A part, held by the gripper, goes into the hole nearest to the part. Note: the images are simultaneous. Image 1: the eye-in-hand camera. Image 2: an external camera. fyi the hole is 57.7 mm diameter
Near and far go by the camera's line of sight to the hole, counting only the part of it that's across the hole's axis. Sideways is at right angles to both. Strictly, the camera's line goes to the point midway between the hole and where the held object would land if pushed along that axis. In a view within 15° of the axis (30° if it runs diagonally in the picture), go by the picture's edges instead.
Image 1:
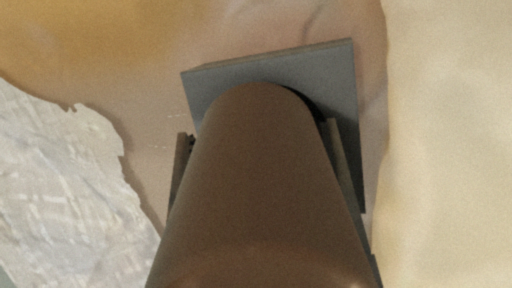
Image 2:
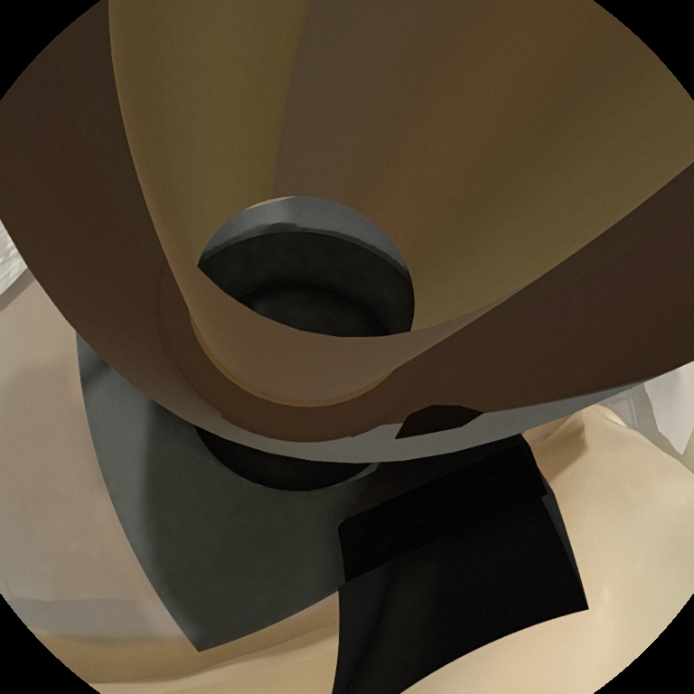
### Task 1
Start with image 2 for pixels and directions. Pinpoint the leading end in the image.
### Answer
x=308, y=282
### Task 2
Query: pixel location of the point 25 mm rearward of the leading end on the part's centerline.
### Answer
x=342, y=186
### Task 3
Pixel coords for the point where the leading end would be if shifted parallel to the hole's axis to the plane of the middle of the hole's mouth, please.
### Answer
x=306, y=304
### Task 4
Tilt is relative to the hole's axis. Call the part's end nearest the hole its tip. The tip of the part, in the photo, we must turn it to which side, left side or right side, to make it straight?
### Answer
right
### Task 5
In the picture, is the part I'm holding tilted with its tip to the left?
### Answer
Yes
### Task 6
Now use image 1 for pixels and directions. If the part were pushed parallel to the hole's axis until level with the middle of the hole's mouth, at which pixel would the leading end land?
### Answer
x=261, y=133
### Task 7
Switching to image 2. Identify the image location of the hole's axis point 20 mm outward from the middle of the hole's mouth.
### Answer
x=305, y=253
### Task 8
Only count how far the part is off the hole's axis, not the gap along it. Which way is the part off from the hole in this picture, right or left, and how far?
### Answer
Right, 1.0 mm
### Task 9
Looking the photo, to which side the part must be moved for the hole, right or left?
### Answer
Left
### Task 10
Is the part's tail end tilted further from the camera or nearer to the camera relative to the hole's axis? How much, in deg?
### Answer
nearer, 14 deg
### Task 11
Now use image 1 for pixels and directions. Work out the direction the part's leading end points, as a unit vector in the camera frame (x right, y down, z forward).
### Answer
[0.00, -0.40, 0.92]
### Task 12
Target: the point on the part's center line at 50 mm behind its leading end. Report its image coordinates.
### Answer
x=258, y=194
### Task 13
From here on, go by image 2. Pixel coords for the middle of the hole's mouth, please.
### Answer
x=299, y=330
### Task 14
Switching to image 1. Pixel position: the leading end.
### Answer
x=258, y=138
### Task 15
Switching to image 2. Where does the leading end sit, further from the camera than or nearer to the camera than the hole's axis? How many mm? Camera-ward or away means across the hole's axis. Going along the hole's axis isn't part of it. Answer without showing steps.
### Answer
further, 6.3 mm
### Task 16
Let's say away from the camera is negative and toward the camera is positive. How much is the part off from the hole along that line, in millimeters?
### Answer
-6.3 mm
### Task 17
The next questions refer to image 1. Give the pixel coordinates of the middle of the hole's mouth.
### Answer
x=271, y=140
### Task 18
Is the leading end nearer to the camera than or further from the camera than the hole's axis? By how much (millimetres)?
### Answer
nearer, 0.3 mm
